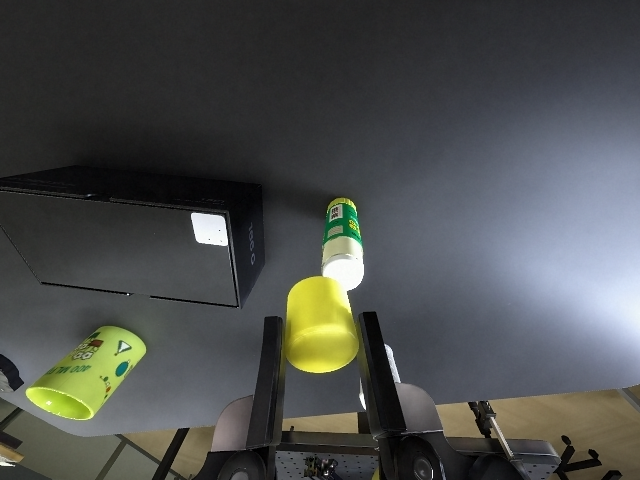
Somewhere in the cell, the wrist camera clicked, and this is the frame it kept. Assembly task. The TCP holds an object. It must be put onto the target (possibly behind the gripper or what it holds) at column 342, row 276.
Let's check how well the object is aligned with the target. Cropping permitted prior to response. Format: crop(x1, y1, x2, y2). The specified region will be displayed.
crop(240, 210, 400, 370)
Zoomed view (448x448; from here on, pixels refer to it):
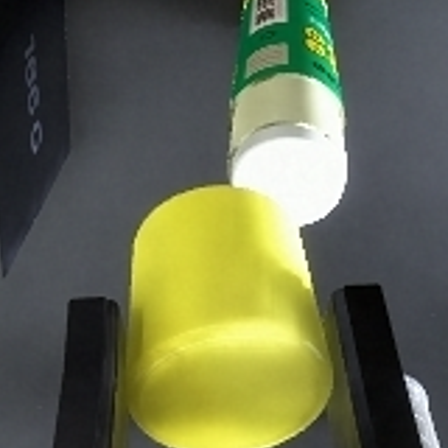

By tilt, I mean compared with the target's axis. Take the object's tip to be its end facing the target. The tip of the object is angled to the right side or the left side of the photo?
It is angled to the left side.

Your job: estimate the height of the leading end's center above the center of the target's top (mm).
23.8

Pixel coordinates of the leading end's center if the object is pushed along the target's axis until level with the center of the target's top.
(227, 173)

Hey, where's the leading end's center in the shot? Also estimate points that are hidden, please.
(217, 251)

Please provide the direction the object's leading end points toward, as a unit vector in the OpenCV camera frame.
[-0.07, -0.49, 0.87]

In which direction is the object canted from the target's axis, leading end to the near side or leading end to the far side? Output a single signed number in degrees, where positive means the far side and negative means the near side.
-0.2

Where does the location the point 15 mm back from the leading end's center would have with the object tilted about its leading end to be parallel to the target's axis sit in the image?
(209, 317)

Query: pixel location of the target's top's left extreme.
(230, 181)

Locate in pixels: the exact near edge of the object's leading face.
(218, 185)

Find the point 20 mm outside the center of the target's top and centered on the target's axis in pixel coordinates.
(287, 250)

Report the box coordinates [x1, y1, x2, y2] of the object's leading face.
[134, 185, 300, 308]

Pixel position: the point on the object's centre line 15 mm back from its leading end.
(223, 317)

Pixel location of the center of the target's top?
(287, 185)

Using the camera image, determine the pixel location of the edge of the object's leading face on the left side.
(133, 254)

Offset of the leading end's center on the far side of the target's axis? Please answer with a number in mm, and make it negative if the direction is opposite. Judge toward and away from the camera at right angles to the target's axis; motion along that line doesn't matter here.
-2.3

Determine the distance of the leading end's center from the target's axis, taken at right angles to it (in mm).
13.4
